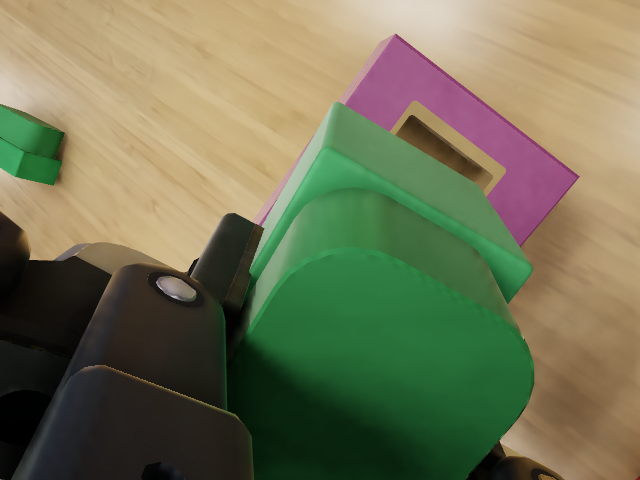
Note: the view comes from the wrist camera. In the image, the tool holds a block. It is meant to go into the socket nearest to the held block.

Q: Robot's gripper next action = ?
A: Tilt the block's rear end 3° right and 6° toward the top of the picture, pivoting on its leading end. Roll it 6° clockwise, as seen from its rear end. Shift the block 20.4 mm right and 7.5 mm toward the bottom of the picture. Then push it straight in.
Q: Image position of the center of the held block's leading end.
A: (322, 279)
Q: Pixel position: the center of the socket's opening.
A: (388, 229)
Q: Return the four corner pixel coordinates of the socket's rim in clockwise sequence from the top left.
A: (411, 113), (494, 176), (367, 334), (287, 279)
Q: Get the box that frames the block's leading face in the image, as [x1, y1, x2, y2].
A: [184, 99, 481, 426]
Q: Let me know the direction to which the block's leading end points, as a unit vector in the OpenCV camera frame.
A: [0.06, -0.36, 0.93]
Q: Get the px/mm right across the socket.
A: 3.2
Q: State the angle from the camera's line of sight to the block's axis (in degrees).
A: 25°
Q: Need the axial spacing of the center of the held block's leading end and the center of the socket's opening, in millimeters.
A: 70.2 mm
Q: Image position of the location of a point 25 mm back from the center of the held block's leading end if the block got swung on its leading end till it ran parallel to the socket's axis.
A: (322, 331)
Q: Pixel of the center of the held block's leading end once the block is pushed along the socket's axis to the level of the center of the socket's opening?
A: (322, 205)
